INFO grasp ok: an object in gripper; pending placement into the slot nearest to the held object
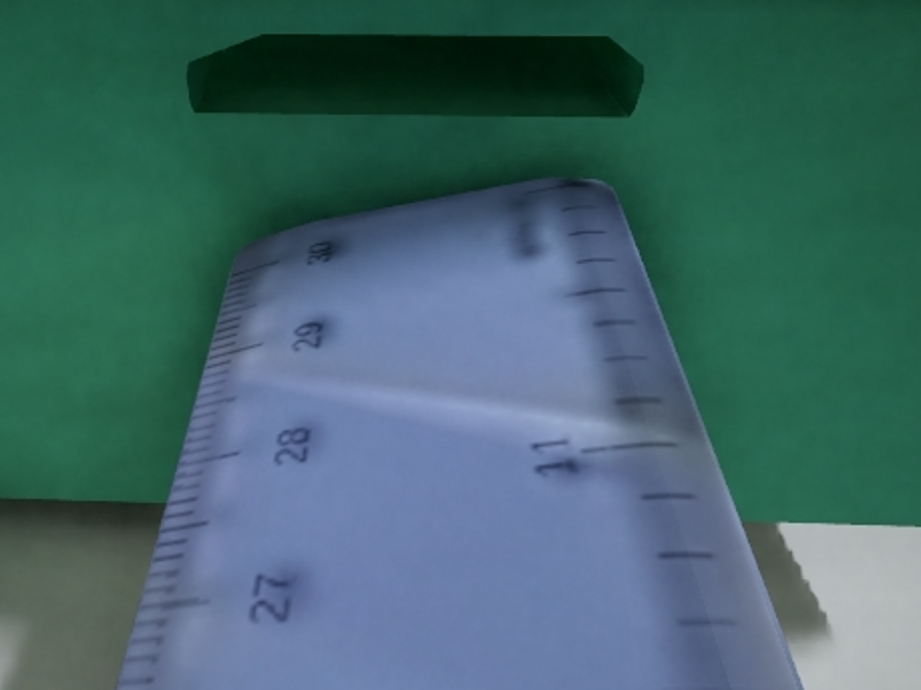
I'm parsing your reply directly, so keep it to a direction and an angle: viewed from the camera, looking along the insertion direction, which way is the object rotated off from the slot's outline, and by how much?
counterclockwise 14°
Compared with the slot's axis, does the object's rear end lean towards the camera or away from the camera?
Away
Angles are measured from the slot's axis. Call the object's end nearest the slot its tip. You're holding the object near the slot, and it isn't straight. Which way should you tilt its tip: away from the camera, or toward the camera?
away
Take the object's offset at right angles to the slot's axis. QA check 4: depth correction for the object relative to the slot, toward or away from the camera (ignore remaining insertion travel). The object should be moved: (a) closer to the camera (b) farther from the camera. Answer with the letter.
a
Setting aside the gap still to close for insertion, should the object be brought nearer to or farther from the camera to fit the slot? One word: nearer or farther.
nearer
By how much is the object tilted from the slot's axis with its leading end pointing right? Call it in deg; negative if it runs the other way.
3
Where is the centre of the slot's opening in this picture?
(412, 76)
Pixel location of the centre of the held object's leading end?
(405, 209)
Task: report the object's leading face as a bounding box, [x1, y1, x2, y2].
[243, 168, 593, 250]
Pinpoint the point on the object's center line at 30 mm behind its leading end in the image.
(405, 500)
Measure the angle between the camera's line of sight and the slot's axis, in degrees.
16°
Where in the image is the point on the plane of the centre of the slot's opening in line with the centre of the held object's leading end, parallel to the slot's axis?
(404, 198)
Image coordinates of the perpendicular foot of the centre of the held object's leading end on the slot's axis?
(413, 86)
